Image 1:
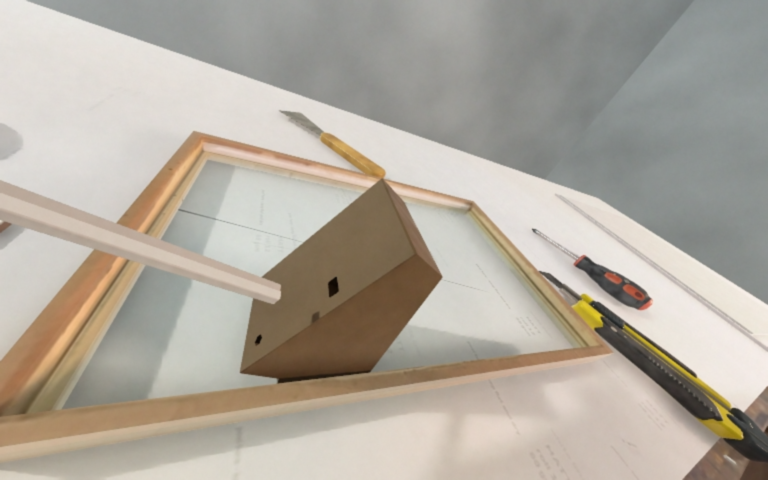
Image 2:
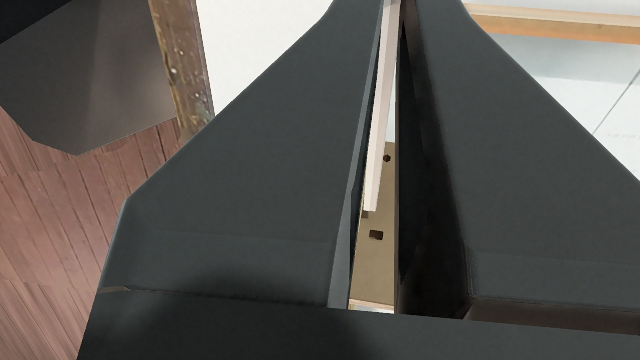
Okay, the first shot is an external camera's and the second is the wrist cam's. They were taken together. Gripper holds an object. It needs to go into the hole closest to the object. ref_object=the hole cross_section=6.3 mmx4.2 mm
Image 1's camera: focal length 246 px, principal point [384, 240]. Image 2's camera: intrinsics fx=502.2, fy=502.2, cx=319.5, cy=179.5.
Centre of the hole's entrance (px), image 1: [333, 286]
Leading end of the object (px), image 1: [277, 294]
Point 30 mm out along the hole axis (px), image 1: [243, 241]
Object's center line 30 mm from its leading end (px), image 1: [142, 248]
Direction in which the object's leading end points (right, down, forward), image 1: [0.63, 0.45, 0.64]
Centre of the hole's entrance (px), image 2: [376, 234]
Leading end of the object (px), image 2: [369, 207]
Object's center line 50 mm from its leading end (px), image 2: [375, 154]
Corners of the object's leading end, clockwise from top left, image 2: [364, 203], [376, 205], [375, 212], [363, 209]
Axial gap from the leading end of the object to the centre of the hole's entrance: 14.4 mm
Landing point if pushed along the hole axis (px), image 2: [368, 217]
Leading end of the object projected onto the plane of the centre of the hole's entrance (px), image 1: [317, 310]

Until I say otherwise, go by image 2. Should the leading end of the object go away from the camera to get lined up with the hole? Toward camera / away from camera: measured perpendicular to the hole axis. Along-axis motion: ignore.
No

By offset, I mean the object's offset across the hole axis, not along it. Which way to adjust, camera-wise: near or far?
Near.

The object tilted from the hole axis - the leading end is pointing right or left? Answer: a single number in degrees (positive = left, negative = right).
-0.8

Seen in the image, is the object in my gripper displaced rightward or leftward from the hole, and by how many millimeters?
Leftward, 4.6 mm

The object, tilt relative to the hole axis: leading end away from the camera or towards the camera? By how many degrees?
Towards, 3.1°

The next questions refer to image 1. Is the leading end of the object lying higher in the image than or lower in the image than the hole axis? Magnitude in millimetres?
Lower, 8.4 mm

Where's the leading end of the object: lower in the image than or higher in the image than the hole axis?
Lower
